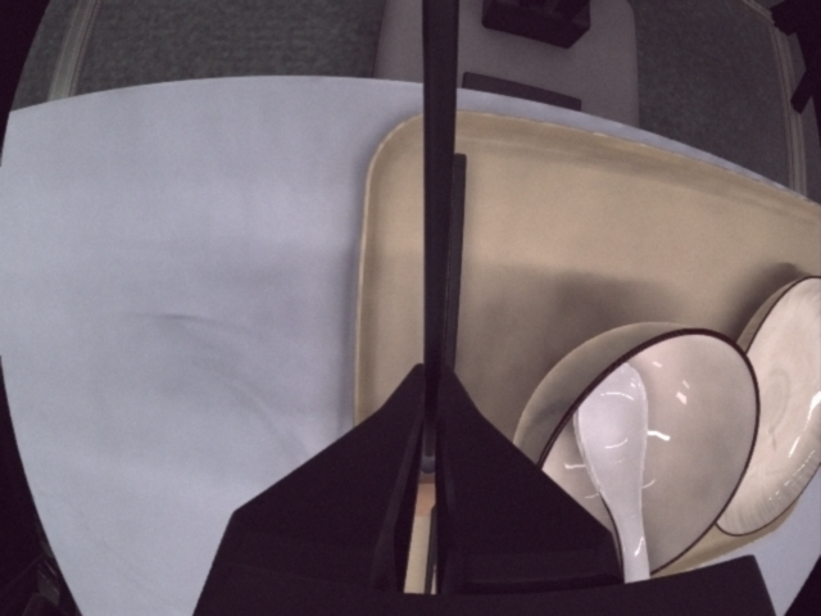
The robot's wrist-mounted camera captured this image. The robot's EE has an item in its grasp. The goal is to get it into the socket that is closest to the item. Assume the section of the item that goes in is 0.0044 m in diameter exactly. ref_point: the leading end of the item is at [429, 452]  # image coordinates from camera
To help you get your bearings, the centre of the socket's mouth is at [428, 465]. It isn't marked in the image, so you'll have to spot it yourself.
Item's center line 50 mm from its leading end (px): [433, 351]
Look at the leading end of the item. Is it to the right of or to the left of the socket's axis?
Left
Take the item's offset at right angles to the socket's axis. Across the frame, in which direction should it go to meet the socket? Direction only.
right
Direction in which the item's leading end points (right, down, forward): [0.02, 0.75, 0.66]
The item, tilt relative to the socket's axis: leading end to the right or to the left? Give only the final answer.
Right
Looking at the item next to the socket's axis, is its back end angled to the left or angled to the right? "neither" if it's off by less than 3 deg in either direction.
Left
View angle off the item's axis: 28 deg
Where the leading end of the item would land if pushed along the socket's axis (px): [423, 472]
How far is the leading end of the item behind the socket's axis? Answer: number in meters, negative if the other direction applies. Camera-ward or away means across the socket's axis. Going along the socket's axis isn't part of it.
-0.0032
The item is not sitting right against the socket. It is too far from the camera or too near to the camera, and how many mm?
Too near to the camera, by 3.2 mm.
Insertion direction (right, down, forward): [-0.10, 0.74, 0.66]
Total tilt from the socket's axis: 7 deg
